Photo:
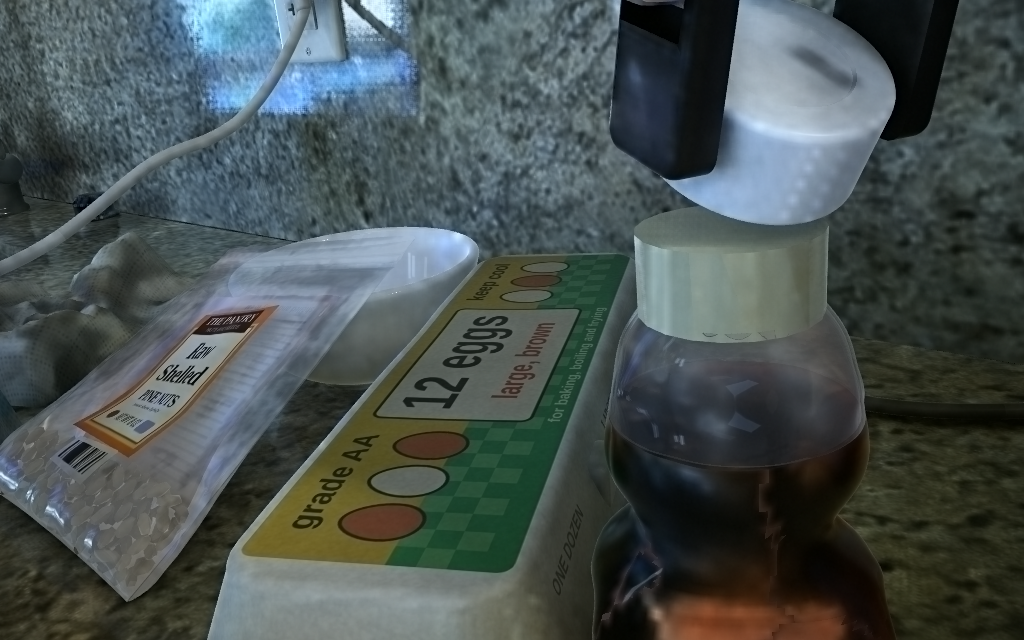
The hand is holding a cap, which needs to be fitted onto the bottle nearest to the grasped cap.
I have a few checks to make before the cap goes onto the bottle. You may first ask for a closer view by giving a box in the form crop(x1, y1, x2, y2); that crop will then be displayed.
crop(500, 0, 920, 420)
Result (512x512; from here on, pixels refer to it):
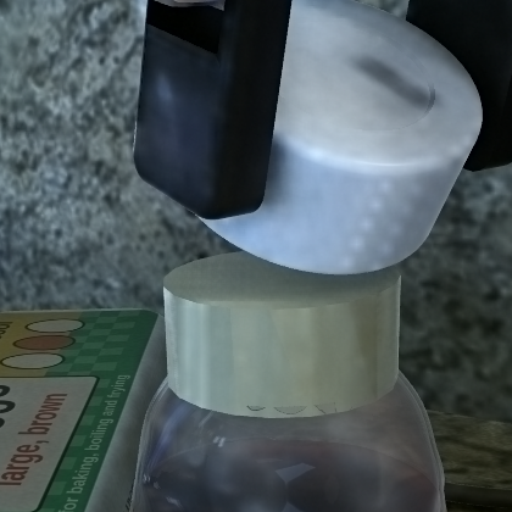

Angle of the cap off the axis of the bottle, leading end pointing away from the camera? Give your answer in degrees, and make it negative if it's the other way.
29

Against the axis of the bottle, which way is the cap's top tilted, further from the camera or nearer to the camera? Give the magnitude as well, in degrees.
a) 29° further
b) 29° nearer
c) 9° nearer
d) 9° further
b

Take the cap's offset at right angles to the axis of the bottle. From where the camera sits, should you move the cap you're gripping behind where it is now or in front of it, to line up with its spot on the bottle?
In front

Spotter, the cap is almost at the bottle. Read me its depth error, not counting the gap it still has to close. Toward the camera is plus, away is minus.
-2 mm

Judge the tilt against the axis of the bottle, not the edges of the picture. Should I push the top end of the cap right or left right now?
Left

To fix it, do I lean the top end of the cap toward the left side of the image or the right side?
Left side

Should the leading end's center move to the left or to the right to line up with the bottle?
Left

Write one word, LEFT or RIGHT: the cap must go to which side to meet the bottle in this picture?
LEFT

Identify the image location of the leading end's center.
[299, 176]

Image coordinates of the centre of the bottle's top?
[278, 275]

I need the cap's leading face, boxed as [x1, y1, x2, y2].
[165, 90, 433, 275]

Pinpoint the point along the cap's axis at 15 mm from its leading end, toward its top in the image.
[335, 94]

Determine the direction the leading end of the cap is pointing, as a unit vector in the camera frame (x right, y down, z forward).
[-0.13, 0.61, 0.78]

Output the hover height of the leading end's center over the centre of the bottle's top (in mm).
15 mm

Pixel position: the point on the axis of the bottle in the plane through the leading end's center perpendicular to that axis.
[276, 180]

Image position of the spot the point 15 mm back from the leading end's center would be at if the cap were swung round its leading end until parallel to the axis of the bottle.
[299, 73]

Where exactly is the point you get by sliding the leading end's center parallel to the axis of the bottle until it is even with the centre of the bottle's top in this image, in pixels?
[300, 270]
